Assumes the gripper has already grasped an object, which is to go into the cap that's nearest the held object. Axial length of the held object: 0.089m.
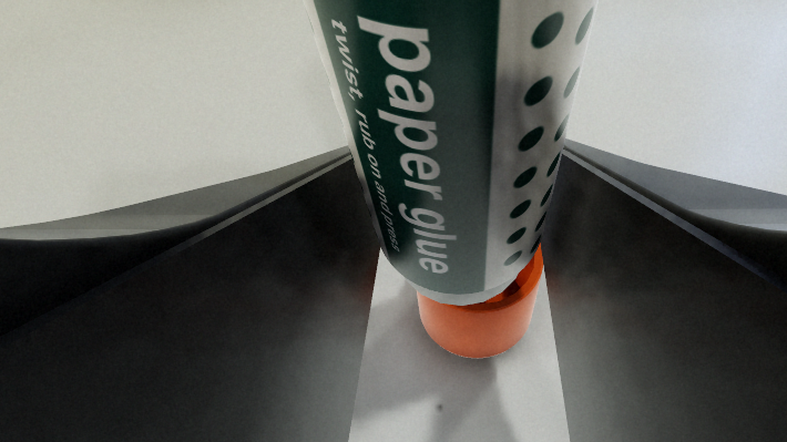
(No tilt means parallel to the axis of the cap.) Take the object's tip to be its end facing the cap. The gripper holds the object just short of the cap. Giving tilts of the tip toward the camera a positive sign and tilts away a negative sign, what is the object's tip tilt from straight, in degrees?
-8°
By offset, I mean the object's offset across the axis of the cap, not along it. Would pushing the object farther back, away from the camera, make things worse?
No
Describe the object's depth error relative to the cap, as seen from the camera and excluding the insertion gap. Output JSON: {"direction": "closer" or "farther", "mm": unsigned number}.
{"direction": "closer", "mm": 11.8}
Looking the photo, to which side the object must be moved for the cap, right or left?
Right
